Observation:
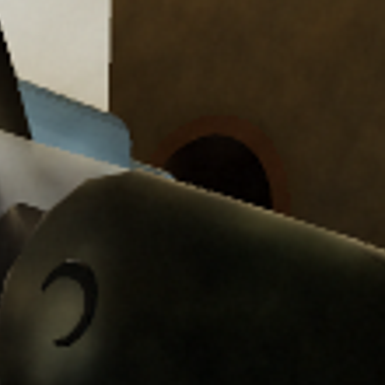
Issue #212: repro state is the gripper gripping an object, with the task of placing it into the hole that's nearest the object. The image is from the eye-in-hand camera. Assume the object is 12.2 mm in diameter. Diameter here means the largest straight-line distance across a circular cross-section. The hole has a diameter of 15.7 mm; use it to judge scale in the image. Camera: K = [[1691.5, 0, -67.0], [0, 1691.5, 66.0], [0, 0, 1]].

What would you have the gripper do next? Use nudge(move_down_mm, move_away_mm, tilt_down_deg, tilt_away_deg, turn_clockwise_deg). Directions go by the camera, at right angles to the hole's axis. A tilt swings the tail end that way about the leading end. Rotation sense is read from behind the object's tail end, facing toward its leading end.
nudge(1.8, -2.3, 3, -4, 0)
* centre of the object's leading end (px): (172, 190)
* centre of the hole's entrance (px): (204, 219)
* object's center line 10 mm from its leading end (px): (90, 159)
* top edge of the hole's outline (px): (226, 135)
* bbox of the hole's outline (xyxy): [141, 134, 272, 304]
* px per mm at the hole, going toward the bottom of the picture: 11.1
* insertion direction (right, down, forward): [0.77, 0.24, 0.59]
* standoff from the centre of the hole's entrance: 3 mm
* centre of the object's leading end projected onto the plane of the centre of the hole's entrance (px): (191, 195)
